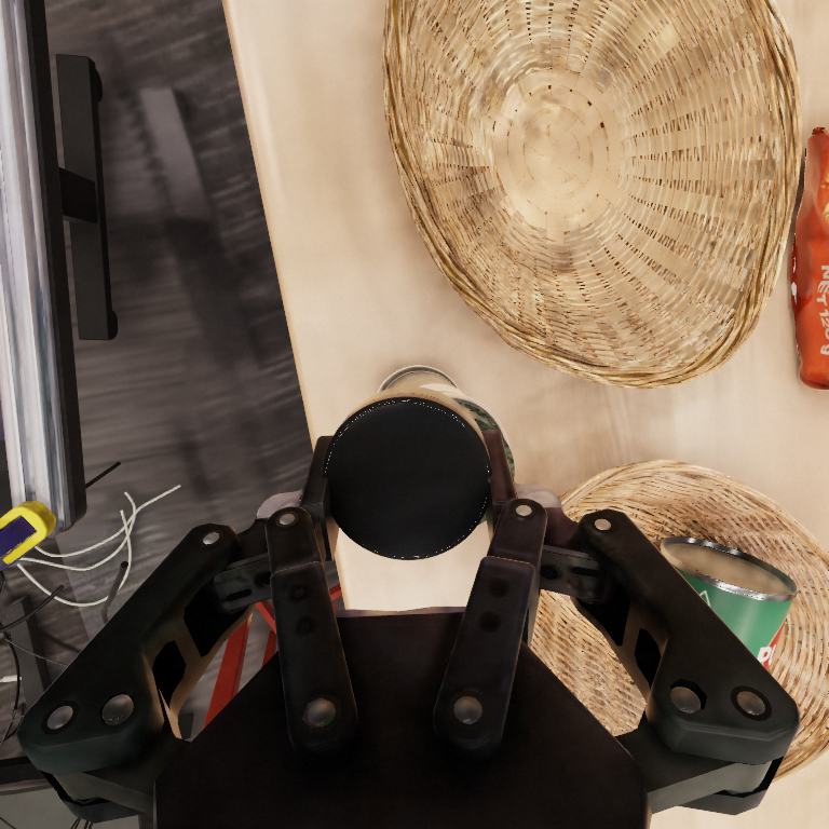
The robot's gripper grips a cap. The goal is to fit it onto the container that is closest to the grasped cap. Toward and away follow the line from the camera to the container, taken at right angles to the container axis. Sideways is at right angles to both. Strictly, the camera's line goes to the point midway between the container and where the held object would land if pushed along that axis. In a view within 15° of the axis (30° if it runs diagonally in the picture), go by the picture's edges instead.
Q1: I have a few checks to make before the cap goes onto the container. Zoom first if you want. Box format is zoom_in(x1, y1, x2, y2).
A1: zoom_in(210, 280, 550, 620)
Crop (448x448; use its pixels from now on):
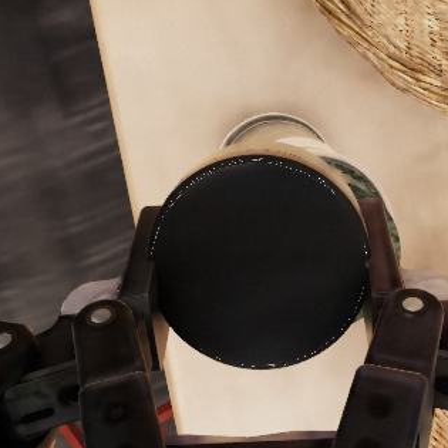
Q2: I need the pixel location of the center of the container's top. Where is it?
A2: (324, 256)
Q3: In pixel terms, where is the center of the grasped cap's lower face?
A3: (262, 241)
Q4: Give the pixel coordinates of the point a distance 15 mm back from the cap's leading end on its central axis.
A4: (259, 260)
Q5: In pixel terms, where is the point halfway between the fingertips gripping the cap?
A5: (264, 225)
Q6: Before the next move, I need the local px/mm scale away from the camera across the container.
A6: 3.6
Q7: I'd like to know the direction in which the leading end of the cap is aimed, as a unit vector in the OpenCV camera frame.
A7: [0.05, -0.20, 0.98]
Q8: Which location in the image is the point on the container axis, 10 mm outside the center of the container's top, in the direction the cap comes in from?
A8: (331, 269)
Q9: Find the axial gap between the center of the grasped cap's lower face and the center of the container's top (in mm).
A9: 11.5 mm
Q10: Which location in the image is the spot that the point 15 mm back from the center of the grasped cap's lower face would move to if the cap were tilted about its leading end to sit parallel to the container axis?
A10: (269, 260)
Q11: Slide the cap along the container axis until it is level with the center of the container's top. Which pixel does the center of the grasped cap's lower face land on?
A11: (258, 228)
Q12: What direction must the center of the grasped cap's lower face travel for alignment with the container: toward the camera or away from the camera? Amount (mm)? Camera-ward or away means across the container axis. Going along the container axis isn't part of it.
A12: Away, 14.8 mm
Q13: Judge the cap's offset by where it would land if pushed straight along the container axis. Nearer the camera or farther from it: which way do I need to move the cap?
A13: Farther from it.
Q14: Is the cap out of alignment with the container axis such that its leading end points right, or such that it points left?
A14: Right
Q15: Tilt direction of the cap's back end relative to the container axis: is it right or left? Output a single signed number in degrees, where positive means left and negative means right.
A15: 8
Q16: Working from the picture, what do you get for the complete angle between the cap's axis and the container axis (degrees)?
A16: 9°
